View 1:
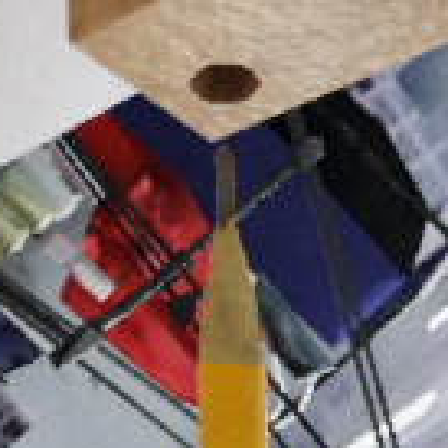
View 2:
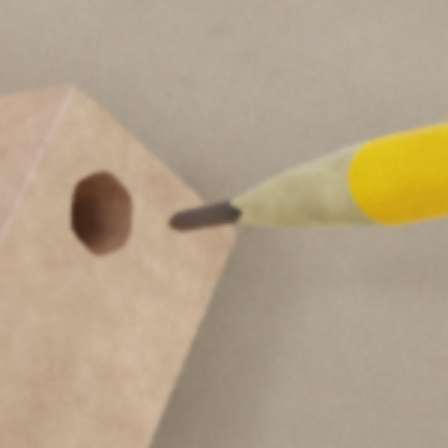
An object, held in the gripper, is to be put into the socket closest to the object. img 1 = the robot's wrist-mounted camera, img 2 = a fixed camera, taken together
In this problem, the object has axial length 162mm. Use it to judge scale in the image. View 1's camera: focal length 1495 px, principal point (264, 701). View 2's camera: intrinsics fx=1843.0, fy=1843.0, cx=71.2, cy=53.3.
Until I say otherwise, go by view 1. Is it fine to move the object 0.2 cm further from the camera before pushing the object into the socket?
No. Swing the object's tail end 4.8° nearer to the camera, pivoting on its leading end. Then make that move, and guide it straight in.
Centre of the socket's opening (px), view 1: (224, 84)
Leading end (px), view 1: (223, 145)
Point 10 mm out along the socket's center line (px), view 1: (227, 164)
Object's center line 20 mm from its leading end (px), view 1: (229, 317)
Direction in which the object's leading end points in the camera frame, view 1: [-0.03, -1.00, 0.08]
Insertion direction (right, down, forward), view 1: [-0.04, -0.99, 0.17]
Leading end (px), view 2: (171, 223)
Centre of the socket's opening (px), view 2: (102, 213)
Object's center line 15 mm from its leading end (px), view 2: (287, 200)
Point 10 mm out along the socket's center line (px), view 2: (174, 207)
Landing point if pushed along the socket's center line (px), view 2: (110, 228)
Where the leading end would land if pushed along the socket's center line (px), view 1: (221, 75)
